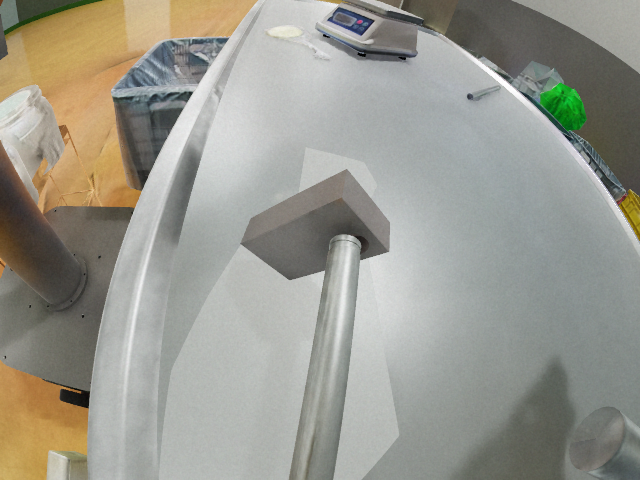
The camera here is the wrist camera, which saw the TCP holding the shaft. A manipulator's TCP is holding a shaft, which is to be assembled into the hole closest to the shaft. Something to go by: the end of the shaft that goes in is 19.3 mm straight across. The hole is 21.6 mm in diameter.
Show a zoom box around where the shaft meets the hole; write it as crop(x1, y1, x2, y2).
crop(230, 190, 410, 370)
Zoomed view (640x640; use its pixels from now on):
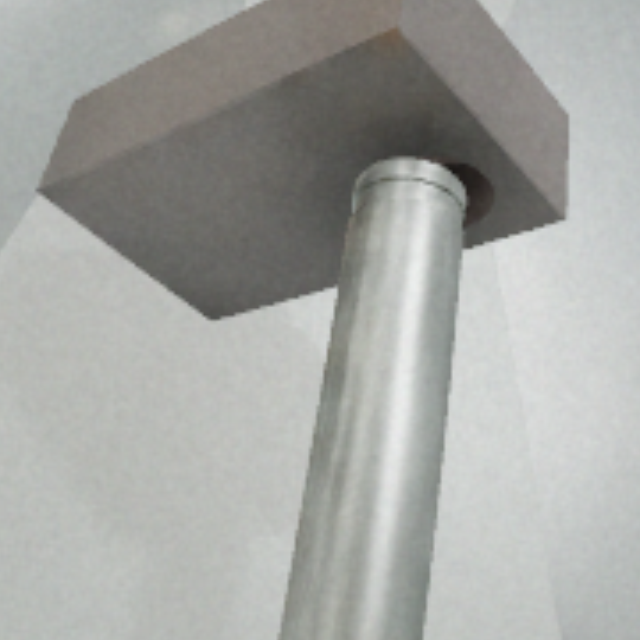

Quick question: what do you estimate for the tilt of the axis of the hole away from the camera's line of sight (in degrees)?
52°

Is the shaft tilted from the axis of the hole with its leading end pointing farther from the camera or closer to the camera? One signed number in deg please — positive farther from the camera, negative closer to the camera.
0

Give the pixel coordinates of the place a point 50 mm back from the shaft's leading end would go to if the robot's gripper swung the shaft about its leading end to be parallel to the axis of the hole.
[370, 460]

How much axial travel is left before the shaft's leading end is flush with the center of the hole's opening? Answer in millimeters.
7.4 mm

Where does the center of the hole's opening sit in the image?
[435, 194]

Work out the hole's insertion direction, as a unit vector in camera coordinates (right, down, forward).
[0.17, -0.78, 0.61]

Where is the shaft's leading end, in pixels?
[410, 190]

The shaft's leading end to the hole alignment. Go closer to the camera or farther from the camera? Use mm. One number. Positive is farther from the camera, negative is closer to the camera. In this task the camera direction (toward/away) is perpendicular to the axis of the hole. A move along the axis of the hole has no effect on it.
9.7

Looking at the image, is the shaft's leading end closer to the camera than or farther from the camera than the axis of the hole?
Closer

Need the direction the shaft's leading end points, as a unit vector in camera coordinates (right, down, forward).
[0.15, -0.78, 0.61]

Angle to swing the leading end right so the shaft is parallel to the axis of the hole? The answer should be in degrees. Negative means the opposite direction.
1
